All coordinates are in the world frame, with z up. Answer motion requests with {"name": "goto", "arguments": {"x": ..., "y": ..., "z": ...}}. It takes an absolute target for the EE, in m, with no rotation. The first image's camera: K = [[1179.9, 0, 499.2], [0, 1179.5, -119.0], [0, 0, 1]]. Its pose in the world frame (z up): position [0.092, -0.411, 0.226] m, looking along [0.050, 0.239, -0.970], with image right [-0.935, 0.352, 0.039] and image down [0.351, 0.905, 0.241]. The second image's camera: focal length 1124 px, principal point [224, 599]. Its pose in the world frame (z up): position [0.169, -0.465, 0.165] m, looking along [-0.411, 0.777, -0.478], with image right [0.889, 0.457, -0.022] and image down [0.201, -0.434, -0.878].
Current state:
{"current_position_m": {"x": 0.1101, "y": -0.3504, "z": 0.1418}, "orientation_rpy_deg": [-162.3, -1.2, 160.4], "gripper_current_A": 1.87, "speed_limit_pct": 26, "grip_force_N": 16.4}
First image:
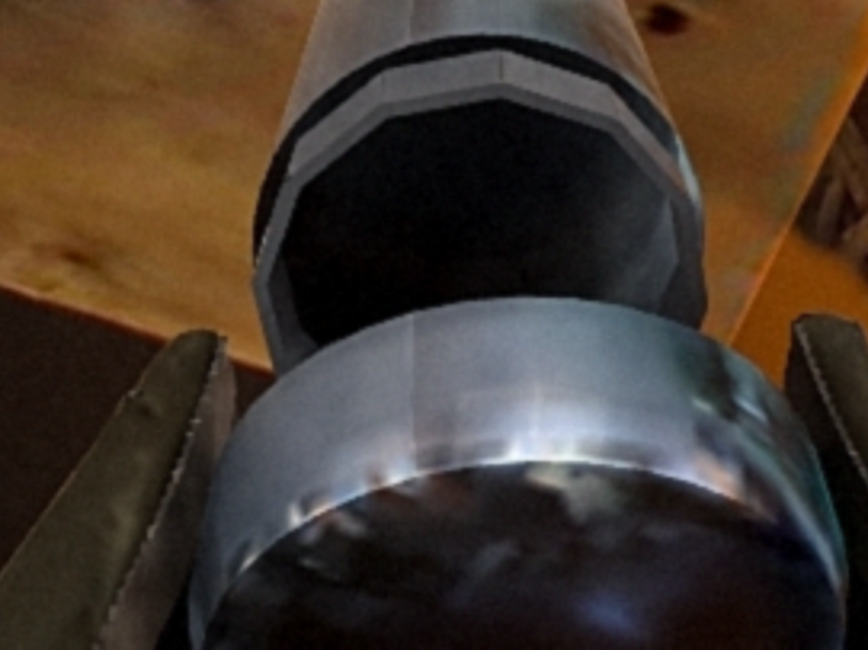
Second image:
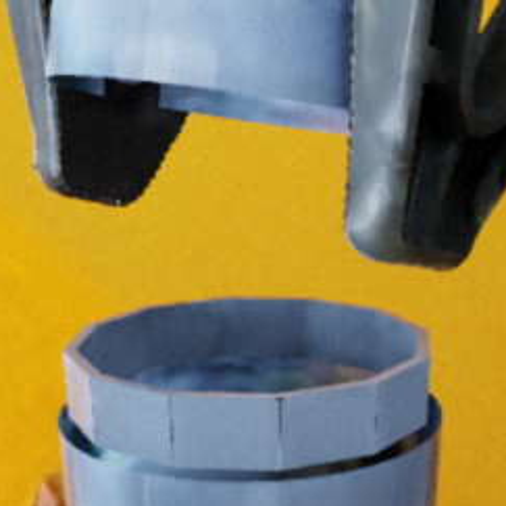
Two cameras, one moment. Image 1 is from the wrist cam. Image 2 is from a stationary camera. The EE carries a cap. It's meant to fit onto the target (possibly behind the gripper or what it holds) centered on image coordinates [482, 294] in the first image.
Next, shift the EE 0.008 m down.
{"name": "goto", "arguments": {"x": 0.1101, "y": -0.3504, "z": 0.1338}}
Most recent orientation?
[-162.3, -1.2, 160.4]
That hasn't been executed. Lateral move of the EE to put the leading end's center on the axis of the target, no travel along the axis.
{"name": "goto", "arguments": {"x": 0.1106, "y": -0.3543, "z": 0.1418}}
